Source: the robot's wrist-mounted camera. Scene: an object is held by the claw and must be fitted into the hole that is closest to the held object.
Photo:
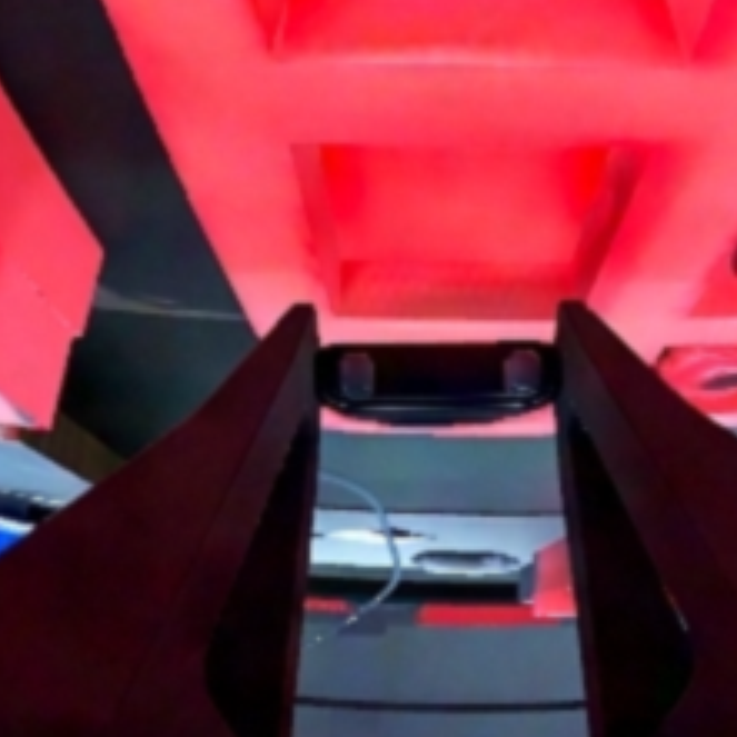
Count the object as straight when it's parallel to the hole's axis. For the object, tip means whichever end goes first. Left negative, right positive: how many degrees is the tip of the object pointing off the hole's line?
-1.8°
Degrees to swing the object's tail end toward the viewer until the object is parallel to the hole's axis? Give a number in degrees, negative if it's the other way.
+13.0
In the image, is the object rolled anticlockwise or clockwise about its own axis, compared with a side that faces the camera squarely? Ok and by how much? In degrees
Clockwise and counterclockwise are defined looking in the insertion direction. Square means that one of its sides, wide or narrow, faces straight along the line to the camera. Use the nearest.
clockwise, 1.3°
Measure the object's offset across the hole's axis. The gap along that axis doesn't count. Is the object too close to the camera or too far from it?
Too far
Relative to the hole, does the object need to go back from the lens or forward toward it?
Forward toward the lens, 2.3 mm.
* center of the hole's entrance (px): (462, 249)
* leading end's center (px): (435, 357)
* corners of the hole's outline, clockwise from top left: (285, 139), (654, 145), (579, 320), (331, 316)
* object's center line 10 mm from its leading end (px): (436, 422)
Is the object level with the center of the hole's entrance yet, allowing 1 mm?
no
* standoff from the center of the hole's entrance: 17.7 mm
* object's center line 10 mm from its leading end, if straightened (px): (434, 420)
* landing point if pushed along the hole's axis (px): (437, 255)
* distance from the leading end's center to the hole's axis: 4.6 mm
